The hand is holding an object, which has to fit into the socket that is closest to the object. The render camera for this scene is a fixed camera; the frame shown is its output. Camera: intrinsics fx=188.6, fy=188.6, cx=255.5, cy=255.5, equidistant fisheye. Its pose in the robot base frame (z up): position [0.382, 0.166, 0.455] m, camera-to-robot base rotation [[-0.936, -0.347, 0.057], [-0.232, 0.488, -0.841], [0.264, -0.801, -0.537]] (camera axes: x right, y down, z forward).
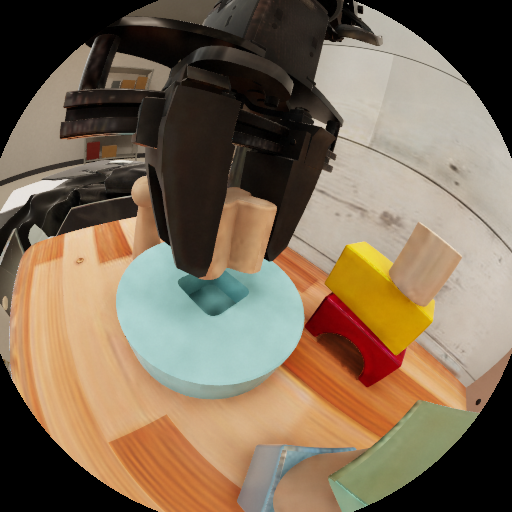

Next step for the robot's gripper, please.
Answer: Tilt the object's top 3° right and 4° closer to the camera, pivoting on its lower end. Twist it 23° counterclockwise, as seen from its top. Shift the object 3 mm farther from the camera. Then guide it straight in.

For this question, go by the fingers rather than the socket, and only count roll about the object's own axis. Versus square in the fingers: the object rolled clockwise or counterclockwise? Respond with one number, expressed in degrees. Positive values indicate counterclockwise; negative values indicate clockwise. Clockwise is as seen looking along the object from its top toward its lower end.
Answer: -10

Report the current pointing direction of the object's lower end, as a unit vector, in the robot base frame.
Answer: [-0.07, 0.05, -1.00]

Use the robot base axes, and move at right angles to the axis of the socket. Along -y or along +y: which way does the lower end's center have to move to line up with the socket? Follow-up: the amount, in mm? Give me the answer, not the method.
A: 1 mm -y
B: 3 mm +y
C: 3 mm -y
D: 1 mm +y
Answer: C

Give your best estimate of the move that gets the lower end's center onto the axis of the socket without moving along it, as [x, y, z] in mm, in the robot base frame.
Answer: [1.1, -2.6, 0.0]
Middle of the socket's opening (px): (213, 286)
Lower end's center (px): (220, 256)
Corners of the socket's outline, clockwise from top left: (174, 280), (215, 262), (252, 292), (212, 319)
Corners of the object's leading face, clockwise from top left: (181, 242), (235, 239), (264, 272), (196, 282)
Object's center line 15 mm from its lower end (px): (225, 220)
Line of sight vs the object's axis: 59°
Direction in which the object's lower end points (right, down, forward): [-0.21, 0.85, 0.49]
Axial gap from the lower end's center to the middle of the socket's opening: 20 mm
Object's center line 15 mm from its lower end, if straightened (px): (227, 222)
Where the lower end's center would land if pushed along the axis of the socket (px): (213, 291)
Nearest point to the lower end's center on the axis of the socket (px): (220, 252)
